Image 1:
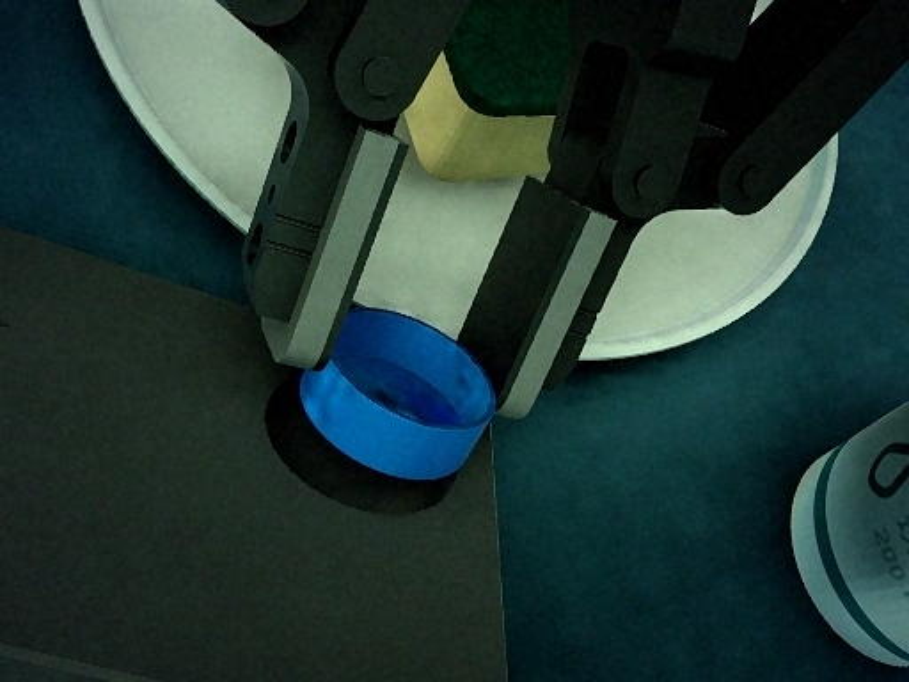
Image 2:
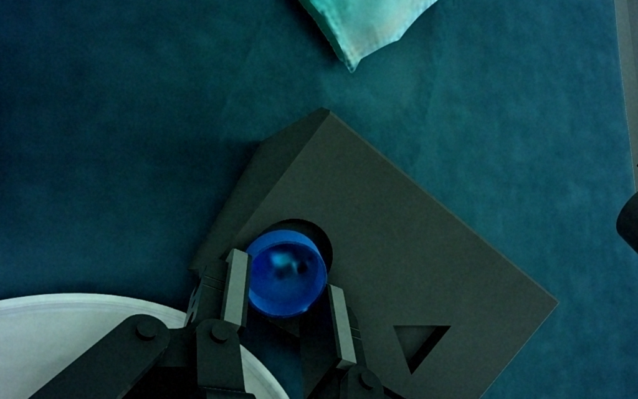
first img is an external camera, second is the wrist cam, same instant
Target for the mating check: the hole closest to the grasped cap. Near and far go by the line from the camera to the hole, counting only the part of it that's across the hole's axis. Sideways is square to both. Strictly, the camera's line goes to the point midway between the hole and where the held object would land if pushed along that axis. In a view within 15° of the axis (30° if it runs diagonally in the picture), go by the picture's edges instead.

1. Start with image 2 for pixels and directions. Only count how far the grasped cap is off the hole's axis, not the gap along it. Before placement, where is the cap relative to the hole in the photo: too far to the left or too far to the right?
It's too far to the left.

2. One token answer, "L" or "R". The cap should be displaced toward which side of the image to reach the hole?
R

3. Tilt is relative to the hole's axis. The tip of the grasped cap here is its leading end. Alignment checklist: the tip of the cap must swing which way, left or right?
left

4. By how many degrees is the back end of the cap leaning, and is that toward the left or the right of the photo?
3.7°, toward the left.
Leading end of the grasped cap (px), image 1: (385, 414)
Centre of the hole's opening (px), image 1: (364, 436)
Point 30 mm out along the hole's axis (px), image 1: (434, 290)
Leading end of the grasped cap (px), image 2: (281, 267)
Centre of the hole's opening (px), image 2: (291, 259)
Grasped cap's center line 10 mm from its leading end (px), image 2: (285, 279)
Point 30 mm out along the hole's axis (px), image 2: (310, 297)
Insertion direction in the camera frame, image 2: [-0.26, -0.28, 0.92]
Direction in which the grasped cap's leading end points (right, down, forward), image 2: [-0.20, -0.29, 0.94]
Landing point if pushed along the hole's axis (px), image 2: (280, 264)
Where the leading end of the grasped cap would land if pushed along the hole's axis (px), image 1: (379, 426)
